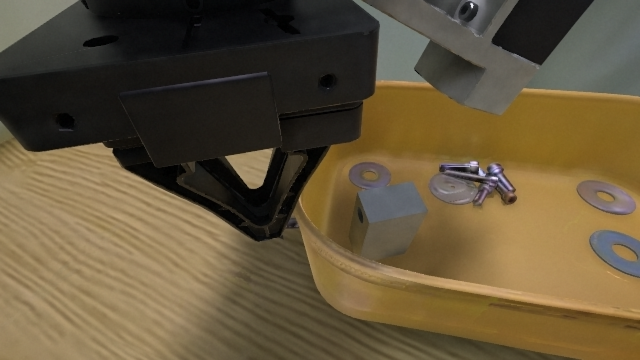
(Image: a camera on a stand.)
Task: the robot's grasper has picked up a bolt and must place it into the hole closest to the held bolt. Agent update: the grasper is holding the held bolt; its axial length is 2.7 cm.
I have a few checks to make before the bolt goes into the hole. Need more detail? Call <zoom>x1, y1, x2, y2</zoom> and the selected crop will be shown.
<zoom>280, 150, 400, 270</zoom>
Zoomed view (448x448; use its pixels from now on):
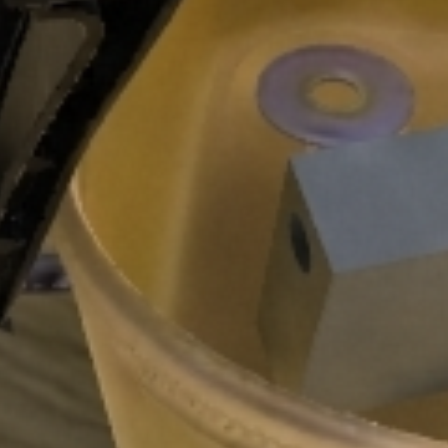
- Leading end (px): [77, 271]
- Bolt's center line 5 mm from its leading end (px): [41, 273]
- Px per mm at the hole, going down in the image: 7.5
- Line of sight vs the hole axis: 75°
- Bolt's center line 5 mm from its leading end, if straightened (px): [40, 278]
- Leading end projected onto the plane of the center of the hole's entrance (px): [289, 229]
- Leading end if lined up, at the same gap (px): [82, 286]
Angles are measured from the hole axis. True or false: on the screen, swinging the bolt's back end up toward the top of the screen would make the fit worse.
True
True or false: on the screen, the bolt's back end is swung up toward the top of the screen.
True
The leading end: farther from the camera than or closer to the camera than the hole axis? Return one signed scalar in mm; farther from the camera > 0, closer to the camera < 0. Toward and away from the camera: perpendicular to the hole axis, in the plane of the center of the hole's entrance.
3.8
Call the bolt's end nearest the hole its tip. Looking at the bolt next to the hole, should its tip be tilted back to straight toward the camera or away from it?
Its tip should be tilted back toward the camera.
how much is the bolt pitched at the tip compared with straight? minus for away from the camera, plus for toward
-9°
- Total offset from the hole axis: 4.3 mm
